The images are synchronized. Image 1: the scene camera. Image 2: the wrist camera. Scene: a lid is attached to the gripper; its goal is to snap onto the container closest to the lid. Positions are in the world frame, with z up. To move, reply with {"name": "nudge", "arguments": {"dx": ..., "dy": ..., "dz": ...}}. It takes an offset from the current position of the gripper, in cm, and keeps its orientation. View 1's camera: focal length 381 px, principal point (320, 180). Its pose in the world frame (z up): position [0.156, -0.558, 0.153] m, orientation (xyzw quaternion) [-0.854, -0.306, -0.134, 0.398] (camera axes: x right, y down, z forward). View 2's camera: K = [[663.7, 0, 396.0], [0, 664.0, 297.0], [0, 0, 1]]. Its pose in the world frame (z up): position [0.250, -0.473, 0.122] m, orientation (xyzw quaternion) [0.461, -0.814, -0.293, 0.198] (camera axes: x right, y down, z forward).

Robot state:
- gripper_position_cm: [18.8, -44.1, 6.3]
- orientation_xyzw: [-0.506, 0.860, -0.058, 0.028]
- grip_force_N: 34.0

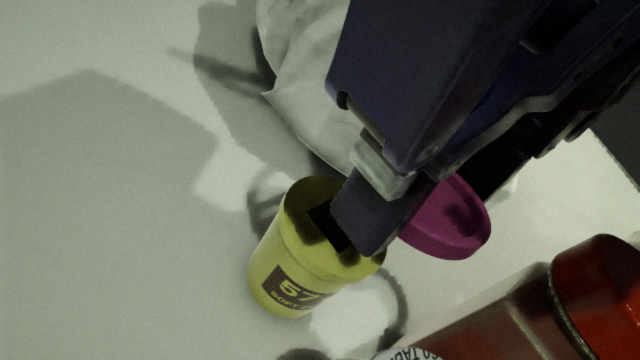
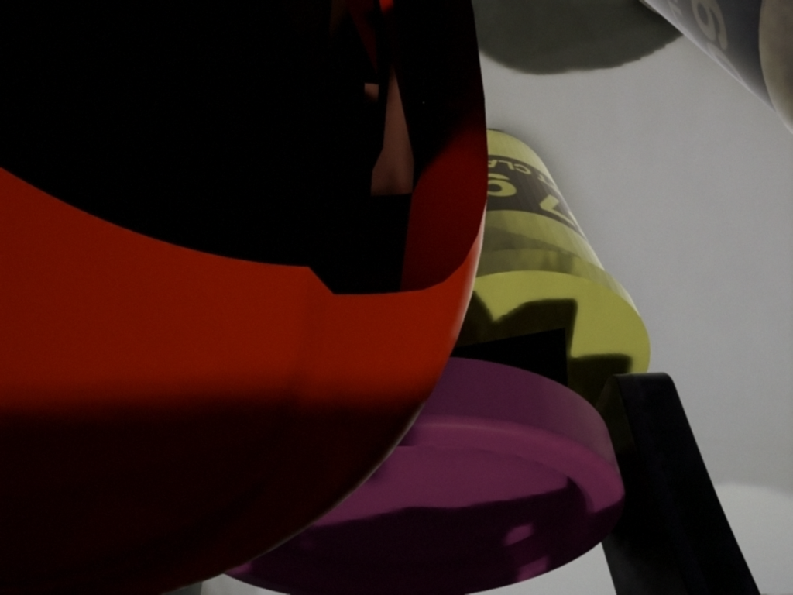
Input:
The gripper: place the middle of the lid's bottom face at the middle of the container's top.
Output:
{"name": "nudge", "arguments": {"dx": -1.8, "dy": -1.1, "dz": -2.3}}
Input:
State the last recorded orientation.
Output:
[-0.506, 0.860, -0.058, 0.028]
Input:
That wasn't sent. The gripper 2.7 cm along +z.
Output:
{"name": "nudge", "arguments": {"dx": 0.0, "dy": 0.0, "dz": 2.7}}
